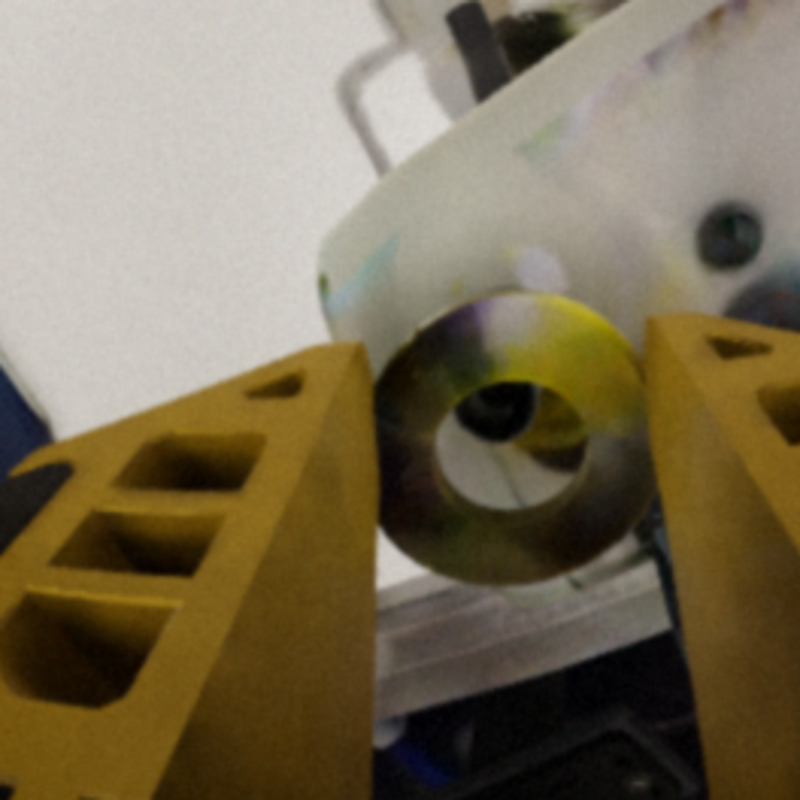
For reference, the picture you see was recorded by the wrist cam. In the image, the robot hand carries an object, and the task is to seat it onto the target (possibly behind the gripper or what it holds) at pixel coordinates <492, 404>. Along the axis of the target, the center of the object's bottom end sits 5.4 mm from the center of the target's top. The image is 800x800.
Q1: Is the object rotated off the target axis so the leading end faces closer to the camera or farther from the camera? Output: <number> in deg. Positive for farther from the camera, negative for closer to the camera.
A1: 4
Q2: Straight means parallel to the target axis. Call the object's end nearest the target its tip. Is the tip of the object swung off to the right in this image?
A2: No.
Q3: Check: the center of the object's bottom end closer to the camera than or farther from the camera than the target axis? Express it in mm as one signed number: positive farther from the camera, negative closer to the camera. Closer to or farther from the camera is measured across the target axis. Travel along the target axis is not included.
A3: 1.9
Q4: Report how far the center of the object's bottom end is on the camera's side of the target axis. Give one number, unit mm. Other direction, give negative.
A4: -1.9
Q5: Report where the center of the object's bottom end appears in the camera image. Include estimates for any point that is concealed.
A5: (508, 439)
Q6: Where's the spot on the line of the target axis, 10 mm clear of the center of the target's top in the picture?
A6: (484, 435)
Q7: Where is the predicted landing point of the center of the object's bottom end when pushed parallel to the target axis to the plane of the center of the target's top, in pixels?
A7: (511, 422)
